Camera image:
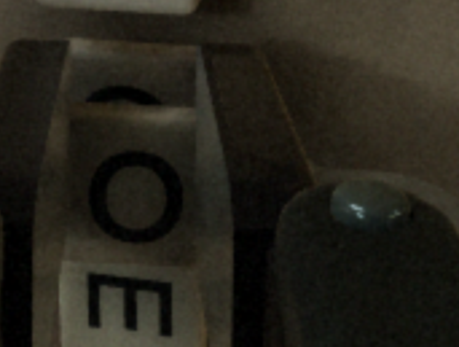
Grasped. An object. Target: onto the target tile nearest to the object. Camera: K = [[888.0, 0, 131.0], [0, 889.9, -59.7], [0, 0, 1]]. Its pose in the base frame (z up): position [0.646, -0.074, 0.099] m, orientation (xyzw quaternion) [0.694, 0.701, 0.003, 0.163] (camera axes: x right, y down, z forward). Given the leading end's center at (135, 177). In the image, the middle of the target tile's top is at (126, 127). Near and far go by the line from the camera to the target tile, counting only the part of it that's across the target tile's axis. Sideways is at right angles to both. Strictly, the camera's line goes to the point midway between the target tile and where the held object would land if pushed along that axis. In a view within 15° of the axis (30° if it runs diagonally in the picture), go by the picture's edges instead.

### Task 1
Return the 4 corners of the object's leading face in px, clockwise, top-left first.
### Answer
(56, 99), (219, 107), (210, 251), (55, 243)

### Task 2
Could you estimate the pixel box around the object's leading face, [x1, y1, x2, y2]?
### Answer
[55, 99, 219, 251]

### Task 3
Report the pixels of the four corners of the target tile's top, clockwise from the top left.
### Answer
(48, 47), (204, 58), (204, 206), (54, 190)

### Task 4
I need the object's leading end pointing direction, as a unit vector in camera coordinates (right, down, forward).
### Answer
[0.05, -0.24, 0.97]

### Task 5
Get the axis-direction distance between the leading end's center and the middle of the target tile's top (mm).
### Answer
3 mm

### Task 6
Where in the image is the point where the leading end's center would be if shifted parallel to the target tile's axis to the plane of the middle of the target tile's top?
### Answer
(140, 165)

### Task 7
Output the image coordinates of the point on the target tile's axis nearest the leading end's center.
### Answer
(120, 137)

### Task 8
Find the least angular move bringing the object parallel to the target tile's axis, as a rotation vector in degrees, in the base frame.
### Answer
[10, -1, 0]

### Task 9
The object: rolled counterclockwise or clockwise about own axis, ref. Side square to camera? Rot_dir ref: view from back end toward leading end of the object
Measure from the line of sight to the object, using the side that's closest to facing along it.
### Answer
counterclockwise

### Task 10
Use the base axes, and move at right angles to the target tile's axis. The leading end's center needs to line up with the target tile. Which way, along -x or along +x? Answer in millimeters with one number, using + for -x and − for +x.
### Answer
5

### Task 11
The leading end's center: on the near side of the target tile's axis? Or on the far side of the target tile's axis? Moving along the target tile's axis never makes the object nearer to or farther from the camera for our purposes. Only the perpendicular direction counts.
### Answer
far side

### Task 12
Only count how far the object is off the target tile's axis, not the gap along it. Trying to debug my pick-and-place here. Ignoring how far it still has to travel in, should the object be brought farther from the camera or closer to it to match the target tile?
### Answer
Closer

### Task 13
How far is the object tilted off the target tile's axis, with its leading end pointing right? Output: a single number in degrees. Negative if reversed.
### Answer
-9

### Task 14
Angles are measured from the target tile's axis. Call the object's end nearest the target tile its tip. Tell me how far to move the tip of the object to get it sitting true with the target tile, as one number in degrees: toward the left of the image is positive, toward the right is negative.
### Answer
-9°

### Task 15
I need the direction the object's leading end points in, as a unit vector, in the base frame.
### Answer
[-0.01, -0.17, -0.98]

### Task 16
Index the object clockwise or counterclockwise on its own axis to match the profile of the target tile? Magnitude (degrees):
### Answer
counterclockwise, 3°
